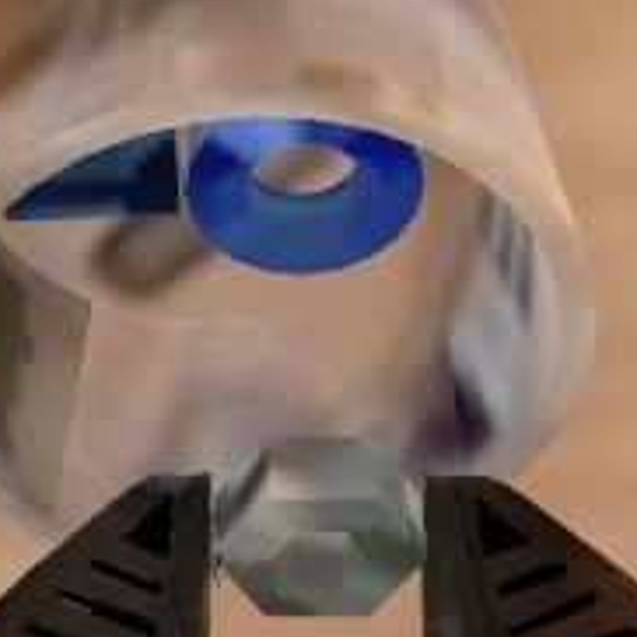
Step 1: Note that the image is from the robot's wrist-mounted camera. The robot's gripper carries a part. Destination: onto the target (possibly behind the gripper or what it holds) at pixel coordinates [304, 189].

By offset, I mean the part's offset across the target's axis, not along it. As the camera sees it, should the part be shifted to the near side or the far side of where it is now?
the near side
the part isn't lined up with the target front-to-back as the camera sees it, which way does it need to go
forward, toward the camera
